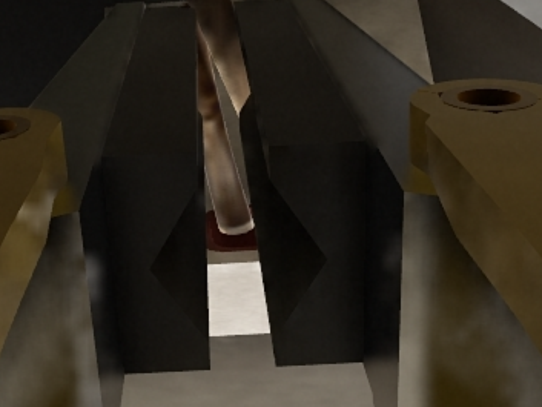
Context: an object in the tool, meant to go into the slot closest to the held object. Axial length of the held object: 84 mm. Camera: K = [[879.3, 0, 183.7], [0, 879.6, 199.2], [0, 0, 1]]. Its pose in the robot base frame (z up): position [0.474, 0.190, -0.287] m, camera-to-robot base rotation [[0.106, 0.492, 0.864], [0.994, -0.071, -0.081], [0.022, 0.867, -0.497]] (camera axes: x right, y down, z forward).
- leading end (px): [271, 224]
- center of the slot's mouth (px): [272, 224]
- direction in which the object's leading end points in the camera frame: [0.25, 0.49, 0.83]
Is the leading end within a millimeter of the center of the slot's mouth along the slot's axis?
yes
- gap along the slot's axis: 1 mm
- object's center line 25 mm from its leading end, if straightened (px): [268, 161]
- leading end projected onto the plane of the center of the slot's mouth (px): [271, 225]
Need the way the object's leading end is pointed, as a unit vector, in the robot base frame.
[0.99, 0.15, 0.02]
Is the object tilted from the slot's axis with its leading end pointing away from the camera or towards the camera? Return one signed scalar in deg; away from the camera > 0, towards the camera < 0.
-1
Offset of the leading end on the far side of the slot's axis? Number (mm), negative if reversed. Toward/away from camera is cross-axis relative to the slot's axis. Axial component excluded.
0
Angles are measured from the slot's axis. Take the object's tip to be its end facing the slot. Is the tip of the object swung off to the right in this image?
Yes.
